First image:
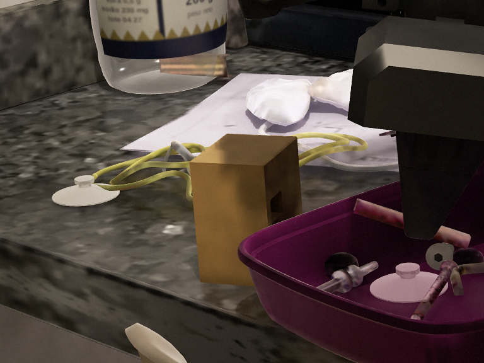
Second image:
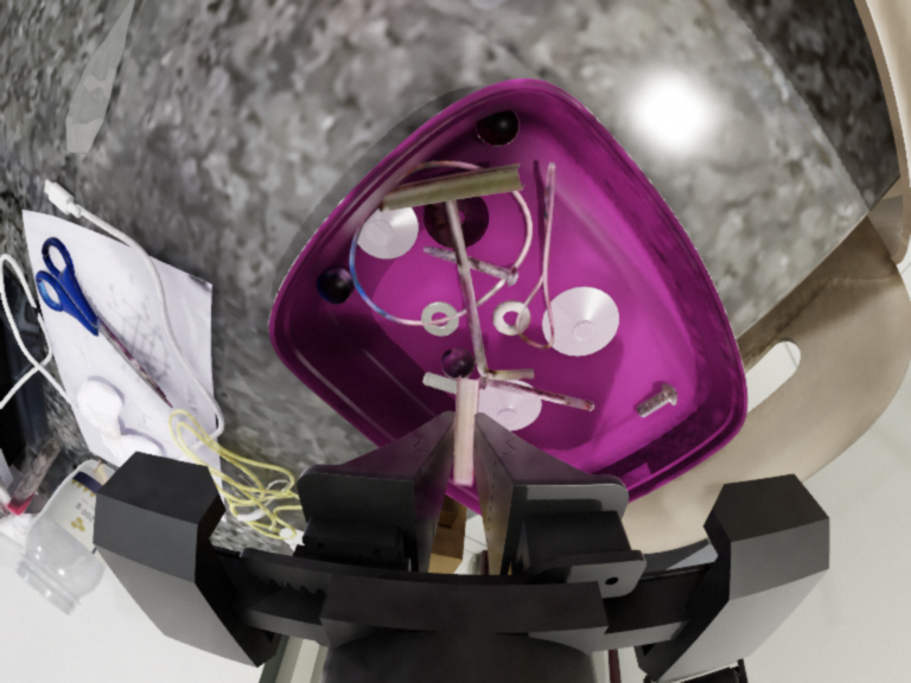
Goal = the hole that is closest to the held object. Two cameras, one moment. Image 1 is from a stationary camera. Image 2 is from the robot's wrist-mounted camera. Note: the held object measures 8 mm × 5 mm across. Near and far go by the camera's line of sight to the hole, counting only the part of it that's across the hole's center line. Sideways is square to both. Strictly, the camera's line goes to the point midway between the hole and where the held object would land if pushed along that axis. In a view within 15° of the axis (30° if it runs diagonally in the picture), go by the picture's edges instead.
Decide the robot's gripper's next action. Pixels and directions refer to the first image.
Tilt the held object's back end 15° up in the image and 22° closer to the camera, pivoting on its leading end. Roll it 14° counterclockwise, as seen from its back end. Move the held object 2.1 mm down in the image. Then guide it straight in.
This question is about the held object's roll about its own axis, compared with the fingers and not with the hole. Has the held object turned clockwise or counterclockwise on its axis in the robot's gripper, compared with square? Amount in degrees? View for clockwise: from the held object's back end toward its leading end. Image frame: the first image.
clockwise, 14°
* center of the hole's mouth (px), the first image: (276, 206)
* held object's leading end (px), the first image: (355, 205)
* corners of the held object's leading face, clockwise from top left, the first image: (357, 198), (357, 200), (353, 213), (353, 210)
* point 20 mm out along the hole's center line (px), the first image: (324, 209)
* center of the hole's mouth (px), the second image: (444, 519)
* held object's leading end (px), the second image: (463, 483)
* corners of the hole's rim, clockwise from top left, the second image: (433, 508), (458, 513), (456, 530), (430, 524)
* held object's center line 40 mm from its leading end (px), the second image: (467, 392)
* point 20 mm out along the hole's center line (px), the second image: (456, 496)
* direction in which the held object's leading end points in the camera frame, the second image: [-0.03, 0.98, 0.19]
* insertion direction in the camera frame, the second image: [-0.27, 0.80, 0.53]
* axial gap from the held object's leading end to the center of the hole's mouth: 32.9 mm
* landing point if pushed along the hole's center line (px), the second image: (443, 522)
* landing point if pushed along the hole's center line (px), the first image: (276, 201)
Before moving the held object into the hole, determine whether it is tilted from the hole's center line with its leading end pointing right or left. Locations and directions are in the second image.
right
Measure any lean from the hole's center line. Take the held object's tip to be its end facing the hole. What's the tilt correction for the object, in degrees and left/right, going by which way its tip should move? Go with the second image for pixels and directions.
20° left
